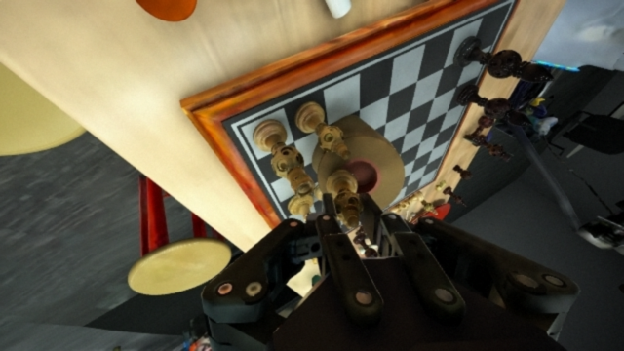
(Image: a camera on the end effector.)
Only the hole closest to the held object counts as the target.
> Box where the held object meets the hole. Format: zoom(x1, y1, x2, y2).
zoom(300, 150, 410, 260)
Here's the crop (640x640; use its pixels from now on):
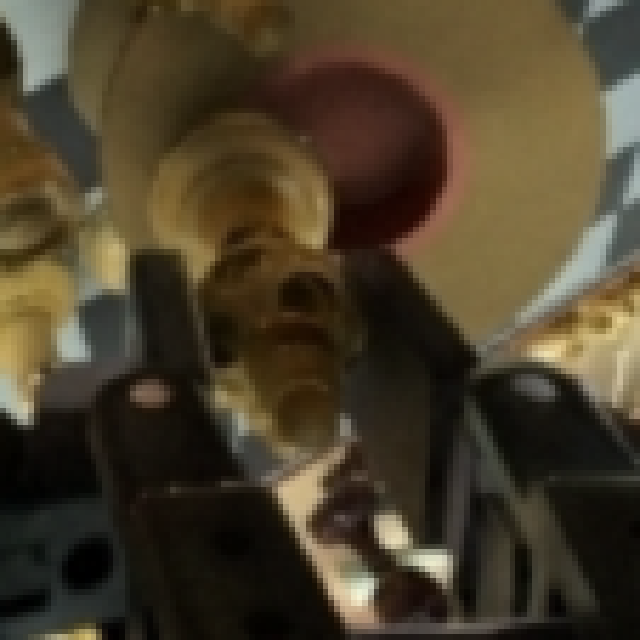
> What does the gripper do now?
Swing the held object's rear end 9.3° left and 2.7° away from the camera, pivoting on its leading end. Move the held object 16.4 mm right and 1.9 mm towards the camera. Then push it straight in.
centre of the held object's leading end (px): [238, 194]
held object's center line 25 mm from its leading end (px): [260, 260]
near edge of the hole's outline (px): [346, 62]
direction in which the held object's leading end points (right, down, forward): [0.01, -0.33, 0.94]
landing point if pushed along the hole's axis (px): [240, 171]
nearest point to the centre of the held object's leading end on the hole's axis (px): [345, 184]
